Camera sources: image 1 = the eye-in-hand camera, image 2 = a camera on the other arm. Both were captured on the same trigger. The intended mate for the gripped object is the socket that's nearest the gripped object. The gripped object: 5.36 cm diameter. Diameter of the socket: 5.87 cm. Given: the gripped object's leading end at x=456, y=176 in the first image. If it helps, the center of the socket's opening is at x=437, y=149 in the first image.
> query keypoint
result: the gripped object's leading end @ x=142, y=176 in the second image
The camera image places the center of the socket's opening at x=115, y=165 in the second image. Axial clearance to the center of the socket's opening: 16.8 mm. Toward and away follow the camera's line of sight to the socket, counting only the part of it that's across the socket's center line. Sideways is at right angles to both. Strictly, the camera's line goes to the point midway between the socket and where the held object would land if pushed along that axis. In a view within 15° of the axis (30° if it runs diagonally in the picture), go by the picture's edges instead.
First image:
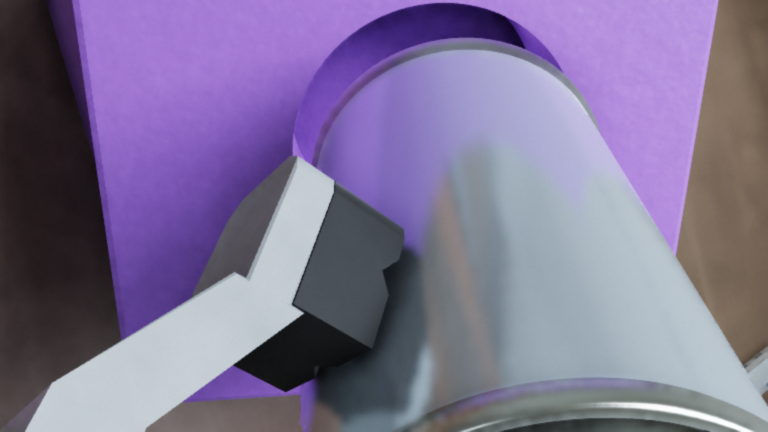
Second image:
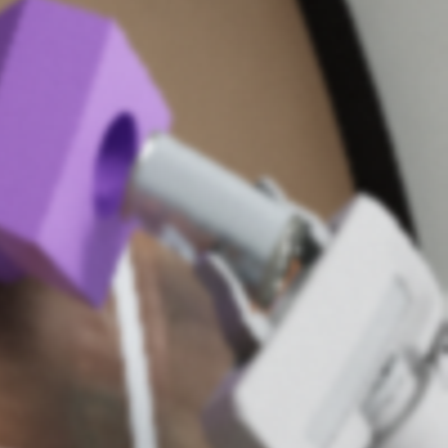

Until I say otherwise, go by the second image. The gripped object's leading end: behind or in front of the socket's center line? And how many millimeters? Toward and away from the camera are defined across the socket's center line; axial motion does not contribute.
0 mm
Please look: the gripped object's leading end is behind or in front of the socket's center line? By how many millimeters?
0 mm
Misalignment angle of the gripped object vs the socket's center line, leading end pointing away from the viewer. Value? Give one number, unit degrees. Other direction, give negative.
-5
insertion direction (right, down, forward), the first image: [-0.12, -0.41, 0.91]
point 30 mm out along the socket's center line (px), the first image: x=468, y=207
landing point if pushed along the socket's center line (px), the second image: x=115, y=164
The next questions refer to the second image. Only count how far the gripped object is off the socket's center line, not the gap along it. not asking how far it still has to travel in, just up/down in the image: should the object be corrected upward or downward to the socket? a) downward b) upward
a
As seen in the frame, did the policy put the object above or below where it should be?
Above
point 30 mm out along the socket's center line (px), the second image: x=163, y=186
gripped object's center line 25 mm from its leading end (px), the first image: x=473, y=249
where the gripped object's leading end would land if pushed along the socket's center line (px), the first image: x=439, y=146
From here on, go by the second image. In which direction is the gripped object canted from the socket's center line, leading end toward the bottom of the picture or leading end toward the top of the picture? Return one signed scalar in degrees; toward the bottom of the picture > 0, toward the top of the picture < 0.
-6
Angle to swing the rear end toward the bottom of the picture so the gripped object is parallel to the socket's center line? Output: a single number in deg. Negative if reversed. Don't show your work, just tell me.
-6
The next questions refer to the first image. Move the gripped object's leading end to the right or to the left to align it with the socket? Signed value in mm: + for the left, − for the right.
1
